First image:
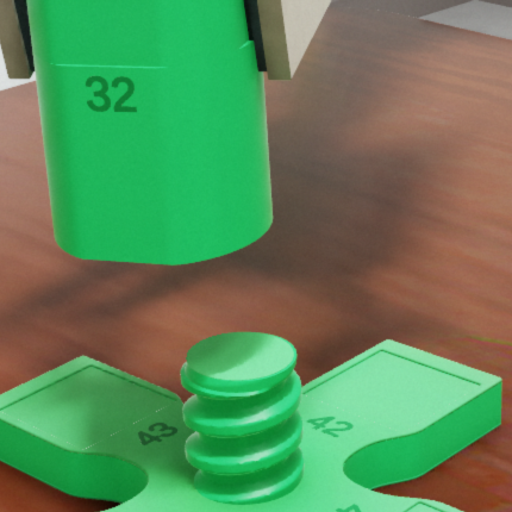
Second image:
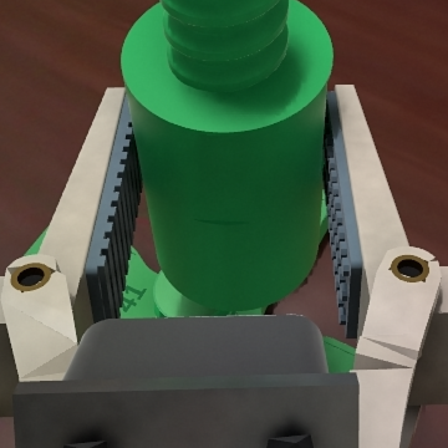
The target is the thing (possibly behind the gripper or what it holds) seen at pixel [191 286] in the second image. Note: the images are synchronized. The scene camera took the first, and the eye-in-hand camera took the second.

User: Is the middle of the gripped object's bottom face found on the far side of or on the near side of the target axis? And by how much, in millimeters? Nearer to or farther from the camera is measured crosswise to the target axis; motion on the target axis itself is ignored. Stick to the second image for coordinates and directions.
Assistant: 3 mm to the near side
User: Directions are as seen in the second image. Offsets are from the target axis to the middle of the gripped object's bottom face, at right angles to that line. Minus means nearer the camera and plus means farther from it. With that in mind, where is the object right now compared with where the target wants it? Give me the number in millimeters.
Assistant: -3 mm
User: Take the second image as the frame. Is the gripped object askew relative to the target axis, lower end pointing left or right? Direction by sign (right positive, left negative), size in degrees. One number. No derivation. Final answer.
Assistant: -1.5
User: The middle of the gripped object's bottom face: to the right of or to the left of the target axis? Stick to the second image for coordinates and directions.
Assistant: Right
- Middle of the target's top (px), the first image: (241, 355)
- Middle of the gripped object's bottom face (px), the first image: (163, 223)
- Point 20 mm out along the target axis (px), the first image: (237, 261)
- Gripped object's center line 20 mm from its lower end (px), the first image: (154, 124)
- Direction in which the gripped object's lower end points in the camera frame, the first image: [0.08, 0.92, 0.38]
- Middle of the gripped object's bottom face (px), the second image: (237, 237)
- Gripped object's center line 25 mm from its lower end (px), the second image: (234, 178)
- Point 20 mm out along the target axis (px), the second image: (183, 248)
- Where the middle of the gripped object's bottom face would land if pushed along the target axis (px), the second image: (243, 288)
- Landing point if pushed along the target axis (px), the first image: (171, 347)
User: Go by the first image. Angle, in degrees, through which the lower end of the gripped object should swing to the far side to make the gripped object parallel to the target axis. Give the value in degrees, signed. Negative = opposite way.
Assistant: 0.6
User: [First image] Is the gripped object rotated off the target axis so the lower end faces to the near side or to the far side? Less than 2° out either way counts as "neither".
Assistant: neither
